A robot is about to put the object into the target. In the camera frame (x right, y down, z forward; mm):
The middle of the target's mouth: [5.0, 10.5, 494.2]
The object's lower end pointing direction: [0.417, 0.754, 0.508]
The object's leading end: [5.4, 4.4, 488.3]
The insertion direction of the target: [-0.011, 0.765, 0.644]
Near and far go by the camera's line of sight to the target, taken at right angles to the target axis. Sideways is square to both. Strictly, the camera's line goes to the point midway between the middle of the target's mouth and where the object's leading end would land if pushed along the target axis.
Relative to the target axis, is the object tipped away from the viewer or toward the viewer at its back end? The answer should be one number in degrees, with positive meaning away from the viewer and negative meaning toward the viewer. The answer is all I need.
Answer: +5.5
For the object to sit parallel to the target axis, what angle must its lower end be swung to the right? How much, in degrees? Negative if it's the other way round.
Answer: -25.4
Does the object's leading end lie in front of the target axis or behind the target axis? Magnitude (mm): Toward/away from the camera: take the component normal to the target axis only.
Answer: in front, 1 mm
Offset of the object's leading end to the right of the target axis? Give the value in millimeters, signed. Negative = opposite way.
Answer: 0
